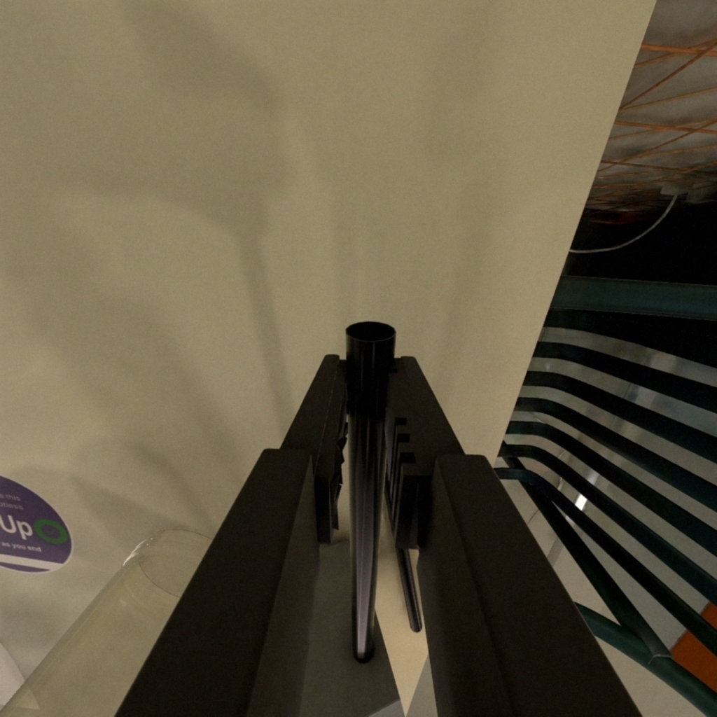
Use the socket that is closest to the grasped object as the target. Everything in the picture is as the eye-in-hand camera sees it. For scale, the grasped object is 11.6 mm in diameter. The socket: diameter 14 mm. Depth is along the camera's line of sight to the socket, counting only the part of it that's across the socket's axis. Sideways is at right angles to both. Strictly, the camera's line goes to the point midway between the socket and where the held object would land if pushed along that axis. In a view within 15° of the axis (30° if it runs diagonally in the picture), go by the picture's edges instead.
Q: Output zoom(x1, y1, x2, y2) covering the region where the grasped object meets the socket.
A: zoom(310, 570, 430, 690)
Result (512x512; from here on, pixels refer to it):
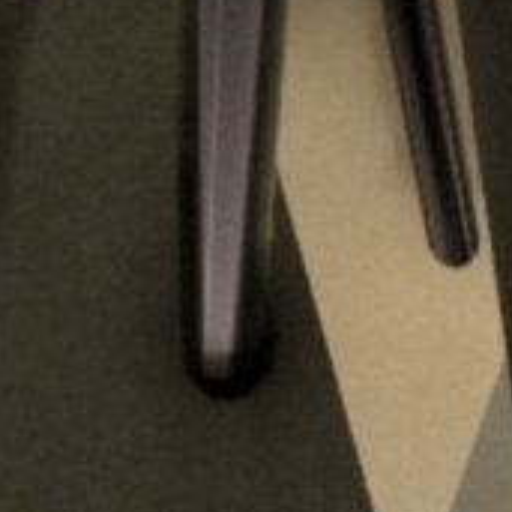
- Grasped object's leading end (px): x=221, y=318
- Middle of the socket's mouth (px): x=227, y=330
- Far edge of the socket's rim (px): x=209, y=271
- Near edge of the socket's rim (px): x=247, y=393
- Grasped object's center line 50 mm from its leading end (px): x=225, y=162
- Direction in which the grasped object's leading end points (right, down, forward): [0.00, 0.87, 0.49]
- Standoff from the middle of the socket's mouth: 1.8 mm
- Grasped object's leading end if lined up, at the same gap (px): x=225, y=322
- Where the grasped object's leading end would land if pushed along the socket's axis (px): x=223, y=326
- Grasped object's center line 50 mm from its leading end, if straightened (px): x=145, y=72

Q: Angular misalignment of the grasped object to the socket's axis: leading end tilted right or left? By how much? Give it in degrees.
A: Left, 6 deg

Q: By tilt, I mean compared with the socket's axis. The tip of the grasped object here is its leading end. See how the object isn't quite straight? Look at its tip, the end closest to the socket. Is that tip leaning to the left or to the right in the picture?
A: Left

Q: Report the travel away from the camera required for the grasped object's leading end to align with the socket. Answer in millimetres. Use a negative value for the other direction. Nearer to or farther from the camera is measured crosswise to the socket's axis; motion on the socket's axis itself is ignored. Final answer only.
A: -0.6

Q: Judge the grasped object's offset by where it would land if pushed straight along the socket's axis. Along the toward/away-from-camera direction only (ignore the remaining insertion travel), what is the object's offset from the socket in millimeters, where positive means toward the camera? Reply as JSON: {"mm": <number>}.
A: {"mm": -0.6}

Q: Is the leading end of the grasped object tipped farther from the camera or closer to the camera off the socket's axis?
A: Farther

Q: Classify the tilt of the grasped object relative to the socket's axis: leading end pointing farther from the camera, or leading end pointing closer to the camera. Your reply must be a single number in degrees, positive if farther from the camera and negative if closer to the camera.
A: 14
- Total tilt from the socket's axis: 15 deg
